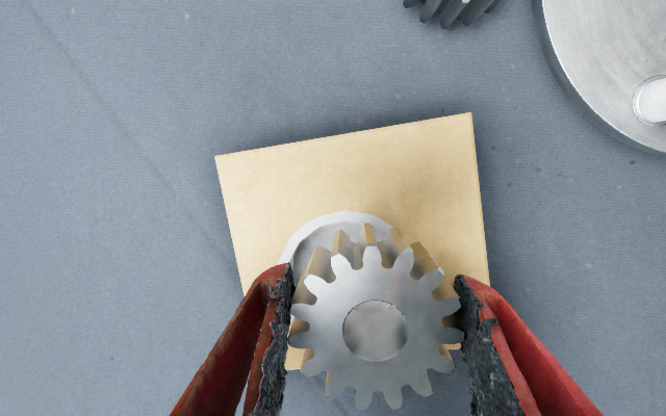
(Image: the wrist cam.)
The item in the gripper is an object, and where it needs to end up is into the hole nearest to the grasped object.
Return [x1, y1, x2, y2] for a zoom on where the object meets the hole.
[230, 130, 510, 410]
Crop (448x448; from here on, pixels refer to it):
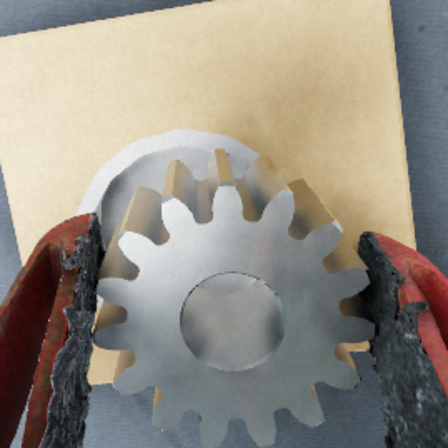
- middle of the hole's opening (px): (188, 242)
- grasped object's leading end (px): (223, 257)
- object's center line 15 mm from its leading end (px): (228, 291)
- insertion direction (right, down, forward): [0.05, -0.15, 0.99]
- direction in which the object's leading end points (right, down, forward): [0.05, -0.15, 0.99]
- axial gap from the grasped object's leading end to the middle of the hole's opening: 18.5 mm
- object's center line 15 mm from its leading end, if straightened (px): (228, 291)
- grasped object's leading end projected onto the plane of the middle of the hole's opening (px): (219, 225)

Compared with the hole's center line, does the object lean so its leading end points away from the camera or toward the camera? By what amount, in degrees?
0 deg

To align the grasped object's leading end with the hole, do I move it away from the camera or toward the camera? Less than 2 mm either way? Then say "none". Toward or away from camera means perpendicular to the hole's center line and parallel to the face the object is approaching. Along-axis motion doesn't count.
away
